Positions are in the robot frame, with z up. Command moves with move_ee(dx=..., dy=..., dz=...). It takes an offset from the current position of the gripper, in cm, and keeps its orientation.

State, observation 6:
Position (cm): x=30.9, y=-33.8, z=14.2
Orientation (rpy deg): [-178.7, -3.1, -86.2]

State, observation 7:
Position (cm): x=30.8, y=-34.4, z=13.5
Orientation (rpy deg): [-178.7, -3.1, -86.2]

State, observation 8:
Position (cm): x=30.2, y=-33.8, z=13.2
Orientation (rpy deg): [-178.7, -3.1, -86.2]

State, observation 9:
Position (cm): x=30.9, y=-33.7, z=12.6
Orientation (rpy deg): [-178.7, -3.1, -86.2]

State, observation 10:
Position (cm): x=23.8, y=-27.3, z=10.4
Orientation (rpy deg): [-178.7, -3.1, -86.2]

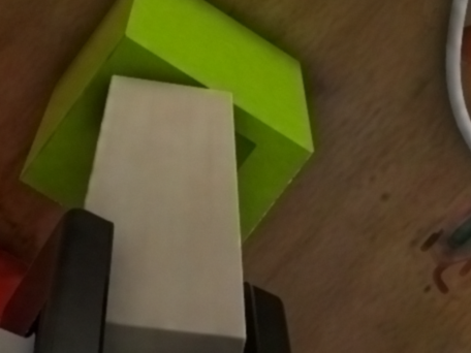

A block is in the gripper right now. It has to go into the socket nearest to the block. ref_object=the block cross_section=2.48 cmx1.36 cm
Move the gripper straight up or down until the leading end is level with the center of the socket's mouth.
move_ee(dx=0.0, dy=0.0, dz=0.0)
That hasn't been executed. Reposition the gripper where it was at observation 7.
move_ee(dx=7.0, dy=-7.1, dz=3.1)
